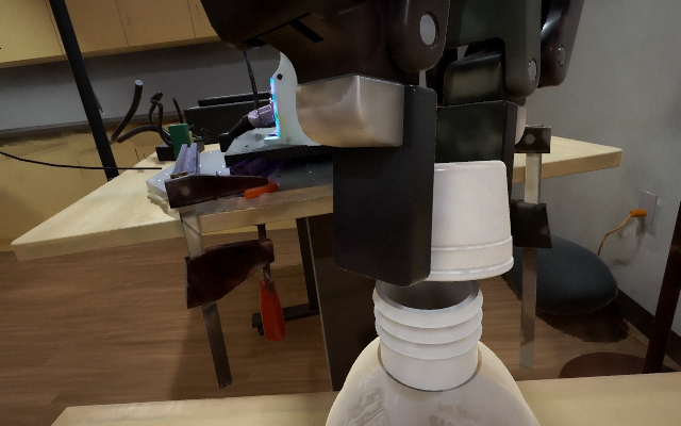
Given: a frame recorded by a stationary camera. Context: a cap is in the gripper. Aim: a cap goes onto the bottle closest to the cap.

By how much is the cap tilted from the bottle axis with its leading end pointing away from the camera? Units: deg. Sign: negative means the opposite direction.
-14

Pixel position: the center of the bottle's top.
[425, 283]

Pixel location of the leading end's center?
[439, 262]

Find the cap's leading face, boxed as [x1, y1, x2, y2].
[371, 248, 513, 282]

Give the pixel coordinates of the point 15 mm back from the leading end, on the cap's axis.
[437, 199]

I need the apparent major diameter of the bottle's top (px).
104 px

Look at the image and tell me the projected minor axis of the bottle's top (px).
54 px

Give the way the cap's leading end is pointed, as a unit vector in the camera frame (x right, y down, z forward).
[0.05, 0.99, 0.11]

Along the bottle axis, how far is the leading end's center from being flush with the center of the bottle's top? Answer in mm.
6.1 mm

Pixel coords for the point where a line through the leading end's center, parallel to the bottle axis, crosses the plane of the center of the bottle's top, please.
[439, 284]
